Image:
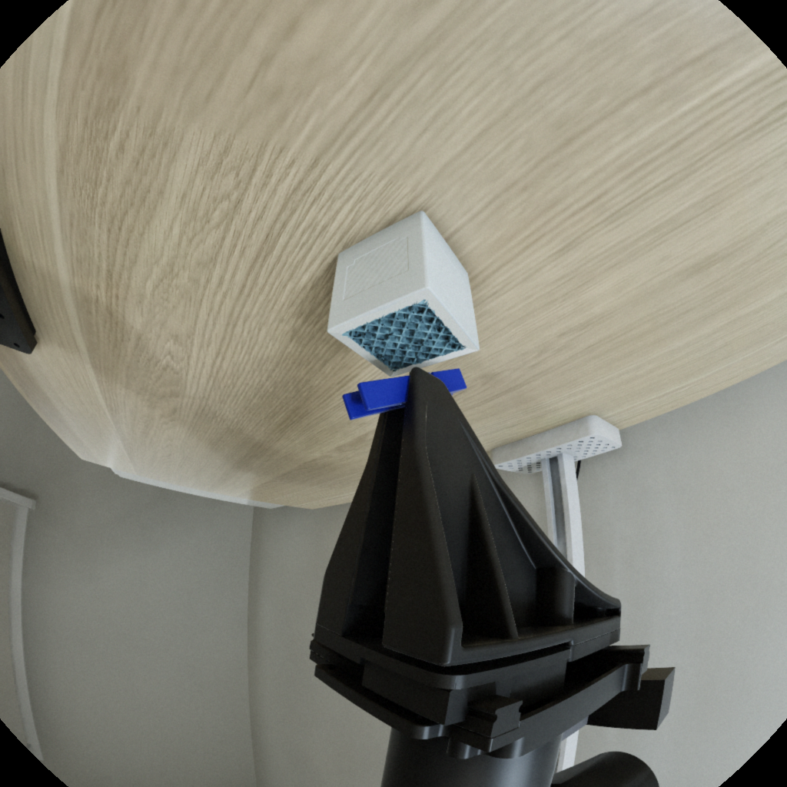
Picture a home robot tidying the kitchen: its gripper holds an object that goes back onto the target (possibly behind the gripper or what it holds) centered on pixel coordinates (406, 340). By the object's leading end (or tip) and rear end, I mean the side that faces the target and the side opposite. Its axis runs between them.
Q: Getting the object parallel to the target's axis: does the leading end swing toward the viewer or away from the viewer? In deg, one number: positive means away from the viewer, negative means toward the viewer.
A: 16
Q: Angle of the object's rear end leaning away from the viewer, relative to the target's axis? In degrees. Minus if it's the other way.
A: 16
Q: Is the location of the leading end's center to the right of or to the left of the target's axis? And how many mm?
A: right, 0.2 mm
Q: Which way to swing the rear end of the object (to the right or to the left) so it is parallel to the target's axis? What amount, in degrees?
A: left, 19°
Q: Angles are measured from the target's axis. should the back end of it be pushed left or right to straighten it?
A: left
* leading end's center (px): (407, 378)
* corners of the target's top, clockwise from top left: (324, 331), (429, 285), (481, 350), (390, 378)
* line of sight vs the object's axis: 79°
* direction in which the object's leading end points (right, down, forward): [-0.33, -0.93, 0.17]
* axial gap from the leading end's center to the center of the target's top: 14.7 mm
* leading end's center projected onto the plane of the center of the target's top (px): (407, 340)
